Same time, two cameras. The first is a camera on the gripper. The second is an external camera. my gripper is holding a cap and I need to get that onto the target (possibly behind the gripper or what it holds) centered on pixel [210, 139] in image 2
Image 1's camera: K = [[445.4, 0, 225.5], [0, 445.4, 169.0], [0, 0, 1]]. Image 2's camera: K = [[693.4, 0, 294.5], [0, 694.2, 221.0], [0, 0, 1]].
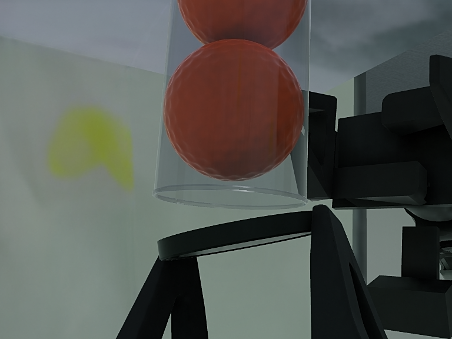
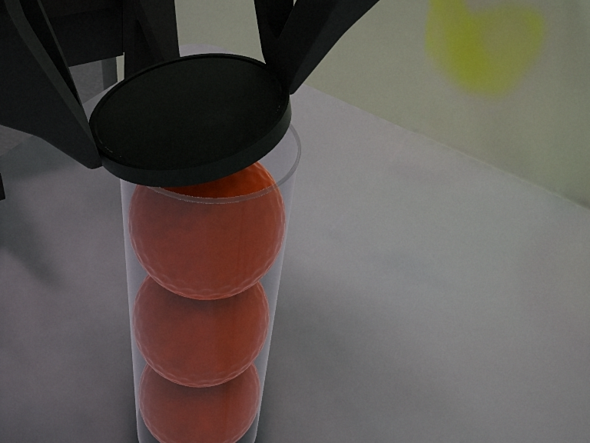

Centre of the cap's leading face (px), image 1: [240, 228]
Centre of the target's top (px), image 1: [229, 201]
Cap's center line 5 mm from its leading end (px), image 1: [243, 245]
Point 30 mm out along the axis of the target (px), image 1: [224, 305]
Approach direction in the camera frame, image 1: [0.06, -0.98, 0.19]
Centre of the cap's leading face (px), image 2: [193, 122]
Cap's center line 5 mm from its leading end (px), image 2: [188, 104]
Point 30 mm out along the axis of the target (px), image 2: [215, 29]
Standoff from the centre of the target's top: 8.1 mm
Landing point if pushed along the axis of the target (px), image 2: [192, 150]
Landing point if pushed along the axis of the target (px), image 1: [241, 199]

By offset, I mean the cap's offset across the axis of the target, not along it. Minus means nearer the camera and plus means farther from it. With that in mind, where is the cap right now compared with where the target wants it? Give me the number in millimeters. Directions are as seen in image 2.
-4.8 mm

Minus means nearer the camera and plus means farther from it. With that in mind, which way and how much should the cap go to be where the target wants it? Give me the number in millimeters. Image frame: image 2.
+4.8 mm

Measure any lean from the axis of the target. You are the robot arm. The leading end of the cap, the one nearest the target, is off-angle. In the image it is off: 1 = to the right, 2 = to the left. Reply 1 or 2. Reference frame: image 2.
1

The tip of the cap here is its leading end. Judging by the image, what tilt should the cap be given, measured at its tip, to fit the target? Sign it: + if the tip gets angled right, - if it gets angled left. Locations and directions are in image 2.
-13°

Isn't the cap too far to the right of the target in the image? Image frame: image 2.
No
